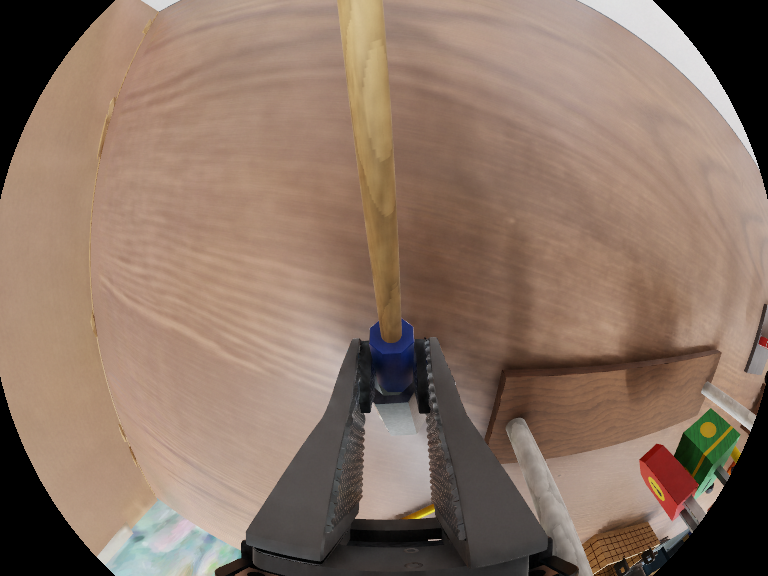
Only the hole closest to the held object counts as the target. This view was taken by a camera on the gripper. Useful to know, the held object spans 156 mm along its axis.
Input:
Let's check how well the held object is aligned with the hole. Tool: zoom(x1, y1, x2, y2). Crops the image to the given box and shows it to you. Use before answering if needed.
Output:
zoom(350, 270, 480, 400)
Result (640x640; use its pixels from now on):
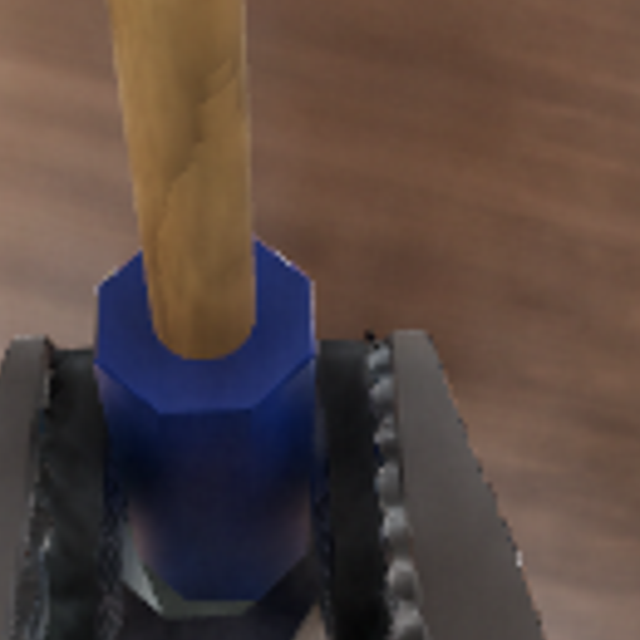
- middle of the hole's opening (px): (205, 538)
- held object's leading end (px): (222, 527)
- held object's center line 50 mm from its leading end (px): (192, 188)
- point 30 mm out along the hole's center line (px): (141, 338)
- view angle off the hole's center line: 31.7°
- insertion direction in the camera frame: [0.18, 0.75, 0.63]
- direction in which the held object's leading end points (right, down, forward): [0.07, 0.67, 0.74]
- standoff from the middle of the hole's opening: 2 mm
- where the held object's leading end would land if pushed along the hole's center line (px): (226, 539)
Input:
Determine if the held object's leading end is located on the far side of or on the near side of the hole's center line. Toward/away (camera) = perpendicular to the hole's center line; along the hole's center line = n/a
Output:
near side
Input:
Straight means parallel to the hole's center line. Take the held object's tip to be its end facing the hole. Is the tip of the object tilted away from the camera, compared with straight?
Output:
Yes
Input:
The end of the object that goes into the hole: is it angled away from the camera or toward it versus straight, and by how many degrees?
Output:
Away from the camera, 8.8°
